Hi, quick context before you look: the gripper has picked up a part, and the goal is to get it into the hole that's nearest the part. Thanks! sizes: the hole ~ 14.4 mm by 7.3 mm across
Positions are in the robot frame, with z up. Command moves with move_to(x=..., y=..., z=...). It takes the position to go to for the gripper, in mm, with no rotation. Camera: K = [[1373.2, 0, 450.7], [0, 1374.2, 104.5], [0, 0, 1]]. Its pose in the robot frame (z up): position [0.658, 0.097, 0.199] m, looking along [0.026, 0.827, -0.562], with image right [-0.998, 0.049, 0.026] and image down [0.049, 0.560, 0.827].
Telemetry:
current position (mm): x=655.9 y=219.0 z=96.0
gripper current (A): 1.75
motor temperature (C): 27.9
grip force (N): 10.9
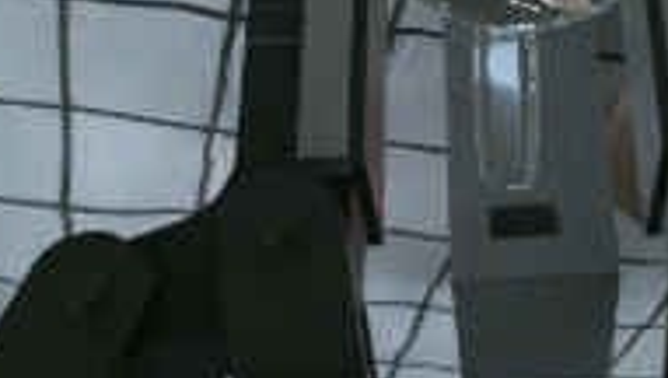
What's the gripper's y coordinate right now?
219.0

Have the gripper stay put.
move_to(x=655.9, y=219.0, z=96.0)
